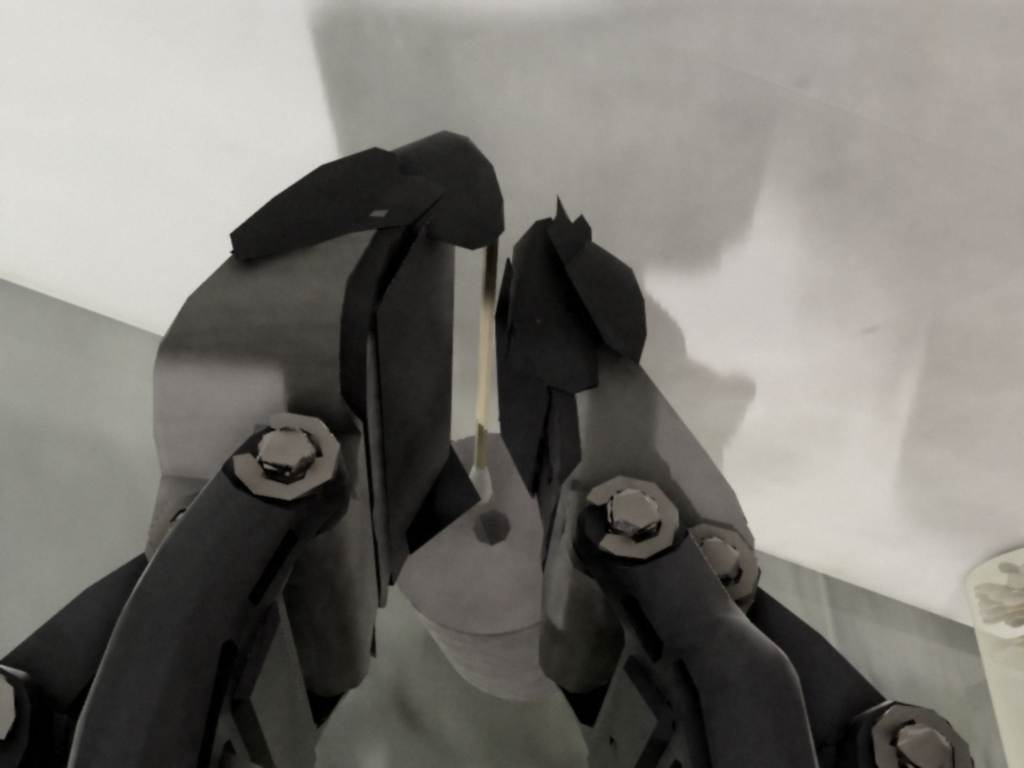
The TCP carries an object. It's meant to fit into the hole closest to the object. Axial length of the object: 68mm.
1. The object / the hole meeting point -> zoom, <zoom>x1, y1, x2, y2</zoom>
<zoom>380, 390, 590, 600</zoom>
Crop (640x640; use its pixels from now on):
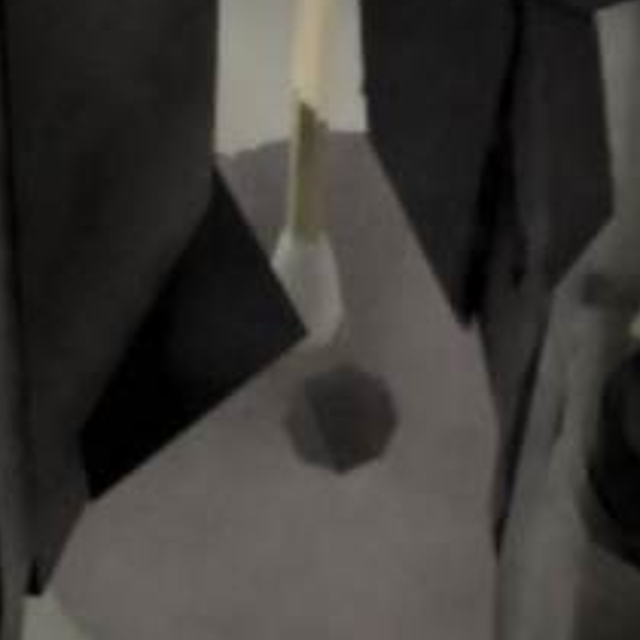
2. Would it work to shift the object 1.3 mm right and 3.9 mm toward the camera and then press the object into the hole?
No. Swing the object's rear end 13.7 degrees left and 8.5 degrees toward the camera, pivoting on its leading end. Then make that move, and guide it straight in.
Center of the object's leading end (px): (298, 362)
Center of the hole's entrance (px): (341, 419)
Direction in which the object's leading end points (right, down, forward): [-0.06, 0.68, 0.73]
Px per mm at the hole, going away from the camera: 15.5
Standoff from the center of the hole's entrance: 1.3 mm
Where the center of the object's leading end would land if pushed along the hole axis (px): (301, 371)
